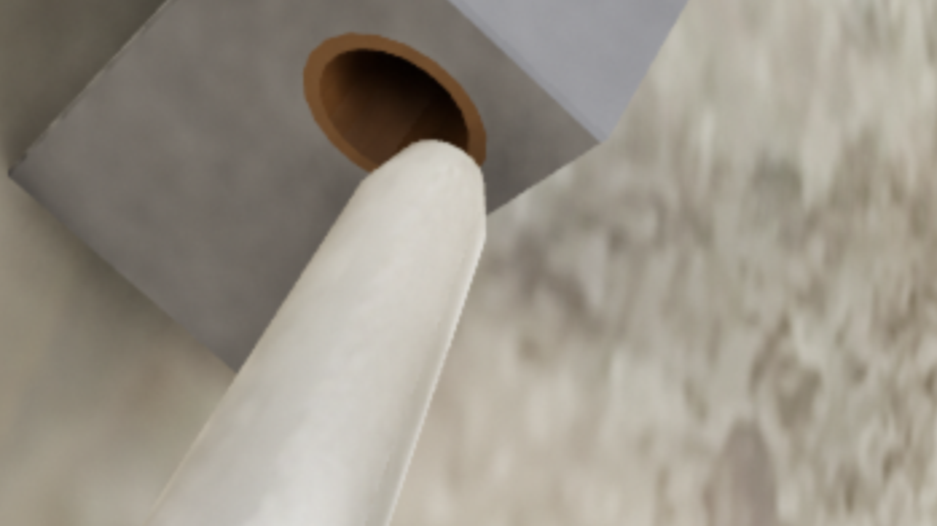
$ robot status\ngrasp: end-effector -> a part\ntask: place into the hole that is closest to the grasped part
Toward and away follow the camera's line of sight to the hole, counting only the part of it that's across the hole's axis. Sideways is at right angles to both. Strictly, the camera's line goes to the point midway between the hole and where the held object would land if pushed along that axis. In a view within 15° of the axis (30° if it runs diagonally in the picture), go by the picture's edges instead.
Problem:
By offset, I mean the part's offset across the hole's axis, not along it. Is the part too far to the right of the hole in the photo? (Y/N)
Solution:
Y

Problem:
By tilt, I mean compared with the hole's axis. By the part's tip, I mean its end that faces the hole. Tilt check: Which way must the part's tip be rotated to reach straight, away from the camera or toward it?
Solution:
The tip must be rotated 9° toward the camera.

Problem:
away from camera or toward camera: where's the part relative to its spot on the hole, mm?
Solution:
toward camera, 4.0 mm

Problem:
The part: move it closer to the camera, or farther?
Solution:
Farther

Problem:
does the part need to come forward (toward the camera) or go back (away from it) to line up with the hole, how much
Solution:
back, 4.0 mm

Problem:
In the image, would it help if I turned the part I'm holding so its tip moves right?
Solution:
Yes
